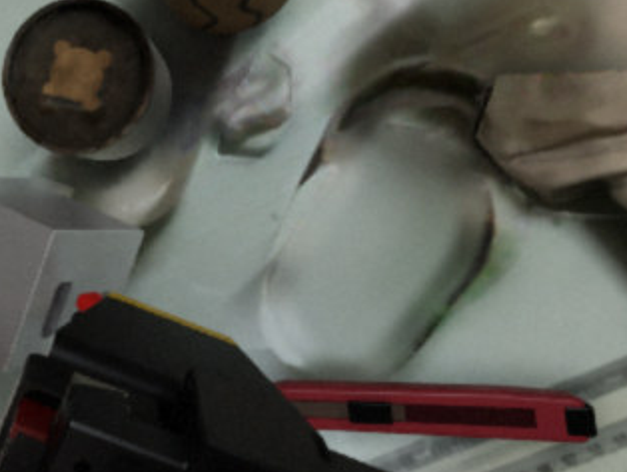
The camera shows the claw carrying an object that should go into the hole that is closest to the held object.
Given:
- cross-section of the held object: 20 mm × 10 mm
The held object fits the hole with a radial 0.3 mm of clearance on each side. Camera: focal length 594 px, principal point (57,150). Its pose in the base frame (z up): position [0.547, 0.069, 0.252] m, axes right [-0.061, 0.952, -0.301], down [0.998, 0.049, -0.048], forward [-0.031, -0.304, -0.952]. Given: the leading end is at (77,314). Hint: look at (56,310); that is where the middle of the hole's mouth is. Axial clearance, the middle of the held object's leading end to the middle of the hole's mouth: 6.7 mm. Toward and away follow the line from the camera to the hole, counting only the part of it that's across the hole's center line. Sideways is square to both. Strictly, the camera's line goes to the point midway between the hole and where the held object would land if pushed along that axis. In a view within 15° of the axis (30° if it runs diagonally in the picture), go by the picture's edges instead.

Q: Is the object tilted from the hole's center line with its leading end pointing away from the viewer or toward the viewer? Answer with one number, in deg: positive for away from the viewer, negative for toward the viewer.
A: 10
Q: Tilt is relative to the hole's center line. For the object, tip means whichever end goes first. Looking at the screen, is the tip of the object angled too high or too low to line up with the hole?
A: Too high
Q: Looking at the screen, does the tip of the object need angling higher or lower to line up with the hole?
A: Lower
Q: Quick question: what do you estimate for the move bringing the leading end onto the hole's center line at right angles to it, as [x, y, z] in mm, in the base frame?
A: [1.3, -1.0, 2.5]
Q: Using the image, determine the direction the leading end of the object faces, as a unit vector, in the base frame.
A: [-0.38, -0.81, -0.44]
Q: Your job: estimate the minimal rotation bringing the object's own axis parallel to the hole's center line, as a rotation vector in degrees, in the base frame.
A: [-13, 2, 8]
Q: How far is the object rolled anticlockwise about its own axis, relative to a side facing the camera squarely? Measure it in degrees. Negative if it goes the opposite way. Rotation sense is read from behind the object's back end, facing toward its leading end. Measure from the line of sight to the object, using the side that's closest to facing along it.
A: 32
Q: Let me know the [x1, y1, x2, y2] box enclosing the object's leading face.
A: [61, 289, 94, 337]
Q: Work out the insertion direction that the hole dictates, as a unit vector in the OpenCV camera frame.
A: [-0.80, -0.31, 0.51]
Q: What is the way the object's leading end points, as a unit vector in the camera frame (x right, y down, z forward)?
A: [-0.62, -0.40, 0.67]
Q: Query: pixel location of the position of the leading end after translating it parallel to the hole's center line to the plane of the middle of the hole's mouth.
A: (61,305)
